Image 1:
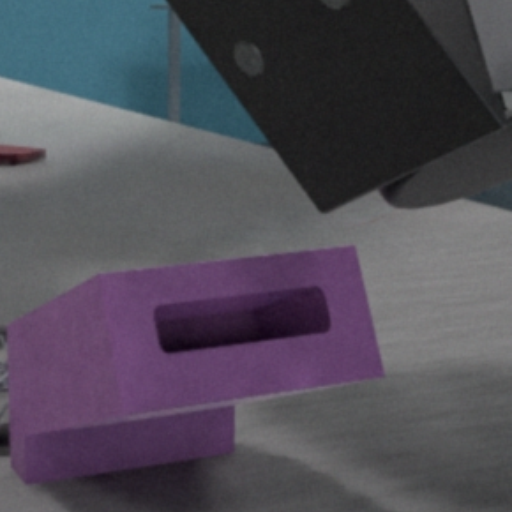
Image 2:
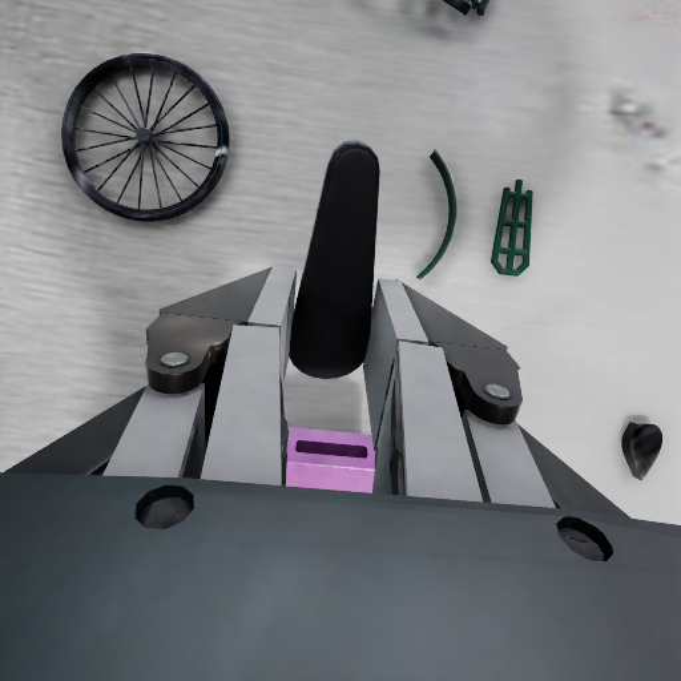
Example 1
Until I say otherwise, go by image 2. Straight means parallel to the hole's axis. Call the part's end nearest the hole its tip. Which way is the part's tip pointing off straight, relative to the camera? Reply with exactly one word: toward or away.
away

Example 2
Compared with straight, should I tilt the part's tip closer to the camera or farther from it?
Closer to the camera.

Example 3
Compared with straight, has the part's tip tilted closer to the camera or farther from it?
Farther from the camera.

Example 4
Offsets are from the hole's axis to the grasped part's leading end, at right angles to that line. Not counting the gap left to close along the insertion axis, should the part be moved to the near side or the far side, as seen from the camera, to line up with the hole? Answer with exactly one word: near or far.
far

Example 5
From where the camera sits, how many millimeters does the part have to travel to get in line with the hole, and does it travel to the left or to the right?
5.1 mm, to the right

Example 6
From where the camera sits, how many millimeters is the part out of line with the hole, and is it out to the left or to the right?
5.1 mm, to the left

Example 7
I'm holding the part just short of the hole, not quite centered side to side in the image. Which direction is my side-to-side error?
Leftward.

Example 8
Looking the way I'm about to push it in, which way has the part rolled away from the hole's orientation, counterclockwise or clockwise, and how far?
Counterclockwise, 6°.

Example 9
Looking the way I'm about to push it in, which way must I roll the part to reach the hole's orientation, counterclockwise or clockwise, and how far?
Clockwise, 6°.
